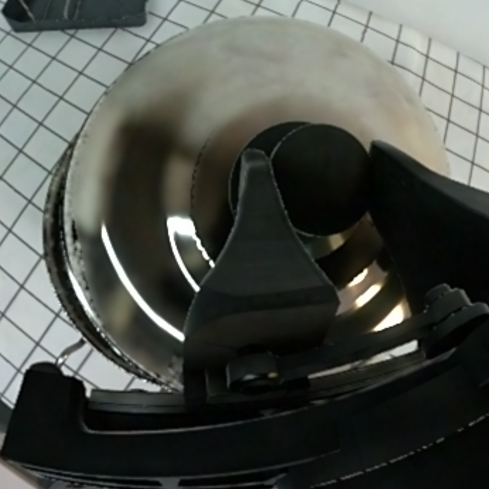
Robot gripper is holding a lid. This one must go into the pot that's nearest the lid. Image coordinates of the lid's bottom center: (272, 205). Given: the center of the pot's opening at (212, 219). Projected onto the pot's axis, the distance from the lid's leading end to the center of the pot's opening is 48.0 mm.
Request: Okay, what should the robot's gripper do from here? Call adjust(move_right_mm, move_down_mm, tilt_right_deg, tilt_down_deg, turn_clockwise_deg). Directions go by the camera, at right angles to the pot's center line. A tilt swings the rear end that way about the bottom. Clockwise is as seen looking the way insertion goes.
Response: adjust(-30.0, -2.8, -4, -7, 0)
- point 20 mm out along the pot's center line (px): (212, 213)
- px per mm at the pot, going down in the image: 1.5
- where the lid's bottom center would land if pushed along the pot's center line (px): (259, 221)
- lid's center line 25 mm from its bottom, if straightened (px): (281, 193)
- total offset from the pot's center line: 30 mm
